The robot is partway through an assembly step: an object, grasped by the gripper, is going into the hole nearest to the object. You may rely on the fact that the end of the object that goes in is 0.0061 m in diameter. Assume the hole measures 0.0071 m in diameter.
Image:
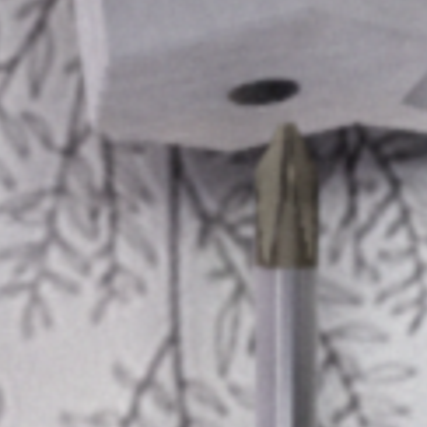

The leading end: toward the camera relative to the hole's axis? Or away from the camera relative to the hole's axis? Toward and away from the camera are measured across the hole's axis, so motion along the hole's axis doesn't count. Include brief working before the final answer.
Leading end at [287, 123], hole at [263, 92]
Gap along the axis ≈ 4.4 mm
Pushed straight in, it lands at [280, 78]
Its miss has a component of 11.8 px toward the camera
Scale that way ≈ 3.61 px/mm
Offset = 11.8 / 3.61 = 3.3 mm
Answer: toward
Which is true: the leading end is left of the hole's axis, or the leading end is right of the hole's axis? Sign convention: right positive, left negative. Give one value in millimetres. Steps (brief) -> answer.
Leading end at [287, 123], hole at [263, 92]
Gap along the axis ≈ 4.4 mm
Pushed straight in, it lands at [280, 78]
Its miss has a component of 18.7 px right
Scale that way ≈ 10.53 px/mm
Offset = 18.7 / 10.53 = 1.8 mm
Answer: 1.8
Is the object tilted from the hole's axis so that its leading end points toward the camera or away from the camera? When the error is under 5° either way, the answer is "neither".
toward
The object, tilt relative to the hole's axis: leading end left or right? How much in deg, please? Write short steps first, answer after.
Leading end at [287, 123]
20 mm back along its center line: [286, 336]
If it were straight, that would be at [317, 332]
The difference has a component of 31.4 px left
At about 10.64 px/mm, that's 31.4 / 10.64 = 3.0 mm
Its tail end leans asin(3.0 / 20) = 9° that way, so its leading end points right
Answer: right, 9°
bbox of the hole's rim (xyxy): [227, 79, 300, 105]
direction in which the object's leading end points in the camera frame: [0.01, -0.98, -0.18]
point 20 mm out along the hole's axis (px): [292, 295]
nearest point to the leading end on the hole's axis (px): [270, 136]
